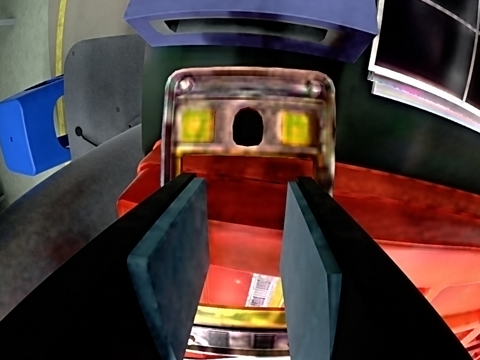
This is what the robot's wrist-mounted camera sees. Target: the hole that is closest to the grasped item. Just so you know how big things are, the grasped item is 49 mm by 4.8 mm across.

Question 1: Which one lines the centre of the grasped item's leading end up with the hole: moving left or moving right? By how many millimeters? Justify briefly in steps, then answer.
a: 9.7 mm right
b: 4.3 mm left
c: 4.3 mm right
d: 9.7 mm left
Leading end at (250, 69), hole at (243, 26)
Gap along the axis ≈ 17.1 mm
Pushed straight in, it lands at (257, 23)
Its miss has a component of 13.7 px right
Scale that way ≈ 3.16 px/mm
Offset = 13.7 / 3.16 = 4.3 mm
So: b
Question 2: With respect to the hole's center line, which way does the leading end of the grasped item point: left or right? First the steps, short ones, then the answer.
Leading end at (250, 69)
50 mm back along its center line: (244, 241)
If it were straight, that would be at (226, 239)
The difference has a component of 18.0 px right
At about 3.44 px/mm, that's 18.0 / 3.44 = 5.2 mm
Its back end leans asin(5.2 / 50) = 6° that way, so its leading end points left
So: Left
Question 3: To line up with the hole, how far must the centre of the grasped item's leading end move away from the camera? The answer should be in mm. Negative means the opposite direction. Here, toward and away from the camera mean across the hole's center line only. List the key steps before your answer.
Leading end at (250, 69), hole at (243, 26)
Gap along the axis ≈ 17.1 mm
Pushed straight in, it lands at (257, 23)
Its miss has a component of 5.3 px toward the camera
Scale that way ≈ 1.63 px/mm
Offset = 5.3 / 1.63 = 3.3 mm
So: 3.3
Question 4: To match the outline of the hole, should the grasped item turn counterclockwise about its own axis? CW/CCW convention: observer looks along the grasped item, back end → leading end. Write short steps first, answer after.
Across its leading end, its midline runs from (174, 71) to (326, 74)
Matched to the hole, that would run from (175, 73) to (327, 73)
So it's rolled about 3° clockwise
So: Yes
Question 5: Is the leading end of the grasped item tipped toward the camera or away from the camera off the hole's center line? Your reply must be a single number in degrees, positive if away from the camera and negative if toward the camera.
1
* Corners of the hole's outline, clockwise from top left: (163, 20), (328, 29), (322, 43), (172, 33)
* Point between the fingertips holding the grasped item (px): (244, 226)
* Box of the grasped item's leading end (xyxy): [175, 66, 328, 76]
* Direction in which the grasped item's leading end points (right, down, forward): [0.03, -0.99, -0.10]
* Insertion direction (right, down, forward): [0.14, -0.99, -0.10]
